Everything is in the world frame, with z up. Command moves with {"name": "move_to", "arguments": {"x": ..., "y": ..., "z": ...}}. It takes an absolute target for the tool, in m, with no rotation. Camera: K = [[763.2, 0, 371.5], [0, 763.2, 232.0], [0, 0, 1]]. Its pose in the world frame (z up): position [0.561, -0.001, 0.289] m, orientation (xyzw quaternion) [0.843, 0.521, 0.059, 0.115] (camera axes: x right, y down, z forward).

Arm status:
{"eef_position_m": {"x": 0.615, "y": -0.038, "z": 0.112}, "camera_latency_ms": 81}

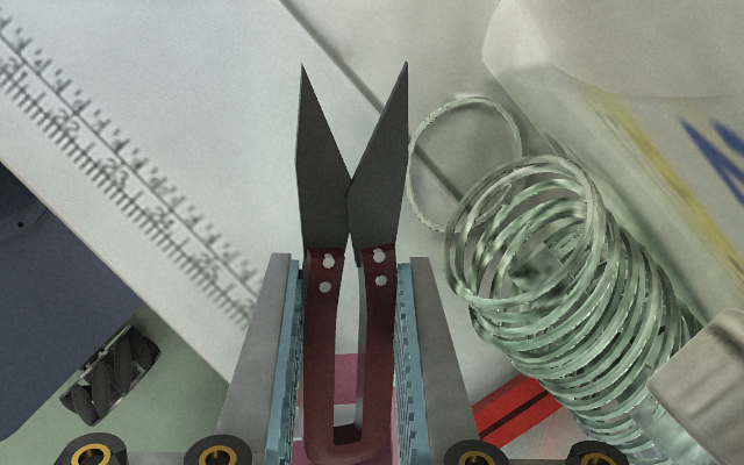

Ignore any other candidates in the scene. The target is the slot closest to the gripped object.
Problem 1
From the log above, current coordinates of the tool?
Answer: {"x": 0.615, "y": -0.038, "z": 0.112}

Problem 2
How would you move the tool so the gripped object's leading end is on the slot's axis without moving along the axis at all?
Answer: {"name": "move_to", "arguments": {"x": 0.606, "y": -0.041, "z": 0.101}}
